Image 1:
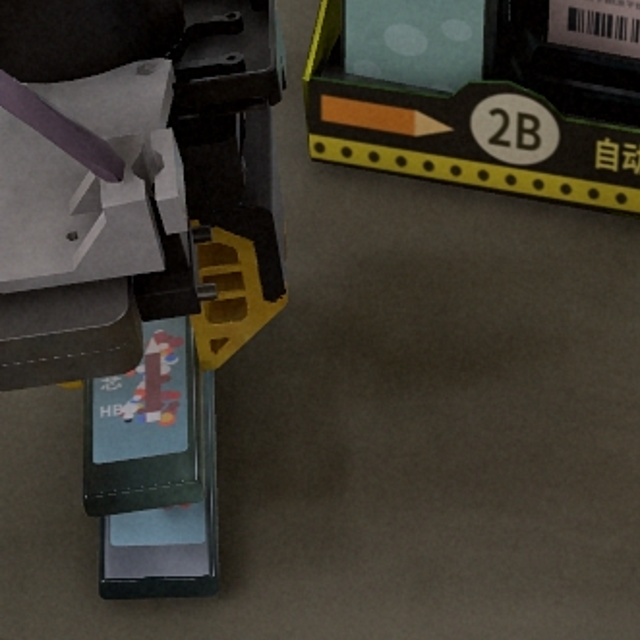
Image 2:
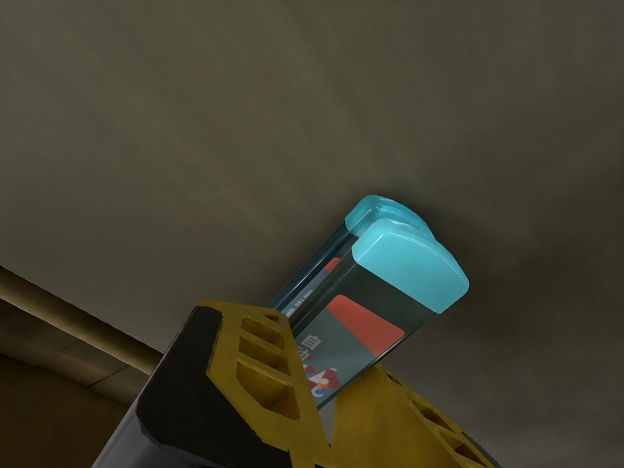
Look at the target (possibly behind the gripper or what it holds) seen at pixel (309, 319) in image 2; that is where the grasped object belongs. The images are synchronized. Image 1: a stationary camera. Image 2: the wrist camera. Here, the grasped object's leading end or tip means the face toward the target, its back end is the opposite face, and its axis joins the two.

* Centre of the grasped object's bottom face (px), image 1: [145, 373]
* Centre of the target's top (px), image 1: [157, 425]
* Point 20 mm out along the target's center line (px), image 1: [154, 370]
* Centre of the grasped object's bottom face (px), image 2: [310, 352]
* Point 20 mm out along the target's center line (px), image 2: [311, 368]
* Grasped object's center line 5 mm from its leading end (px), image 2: [309, 364]
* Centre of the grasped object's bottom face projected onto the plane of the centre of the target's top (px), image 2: [309, 313]
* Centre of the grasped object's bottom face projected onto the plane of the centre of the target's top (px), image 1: [147, 417]
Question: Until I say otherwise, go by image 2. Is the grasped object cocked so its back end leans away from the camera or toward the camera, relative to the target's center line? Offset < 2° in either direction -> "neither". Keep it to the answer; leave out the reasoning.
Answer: Toward
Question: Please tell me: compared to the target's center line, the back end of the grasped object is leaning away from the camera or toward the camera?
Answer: Toward
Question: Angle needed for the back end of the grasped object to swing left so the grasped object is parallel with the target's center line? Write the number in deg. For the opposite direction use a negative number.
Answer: -4
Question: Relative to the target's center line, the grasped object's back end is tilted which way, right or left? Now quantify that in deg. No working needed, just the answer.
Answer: Left, 4°
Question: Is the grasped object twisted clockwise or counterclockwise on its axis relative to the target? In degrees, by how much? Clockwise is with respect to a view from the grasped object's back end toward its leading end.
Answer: 0°
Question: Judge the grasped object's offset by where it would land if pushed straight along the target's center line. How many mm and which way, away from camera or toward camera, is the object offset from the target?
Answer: 3.9 mm toward the camera.
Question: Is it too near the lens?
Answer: Yes
